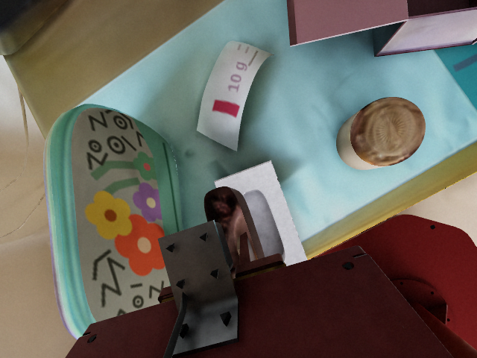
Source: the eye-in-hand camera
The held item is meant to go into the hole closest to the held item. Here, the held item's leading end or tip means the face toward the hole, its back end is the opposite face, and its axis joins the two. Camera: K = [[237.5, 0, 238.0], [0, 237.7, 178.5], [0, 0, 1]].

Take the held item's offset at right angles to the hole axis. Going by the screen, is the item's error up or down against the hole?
The error is up on the screen.
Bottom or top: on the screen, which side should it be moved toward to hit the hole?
bottom
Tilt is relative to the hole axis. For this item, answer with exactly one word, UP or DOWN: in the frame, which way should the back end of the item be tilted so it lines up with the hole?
DOWN
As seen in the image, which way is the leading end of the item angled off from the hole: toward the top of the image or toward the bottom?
bottom
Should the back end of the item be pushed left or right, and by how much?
Right, 4°
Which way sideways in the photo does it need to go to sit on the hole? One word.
right
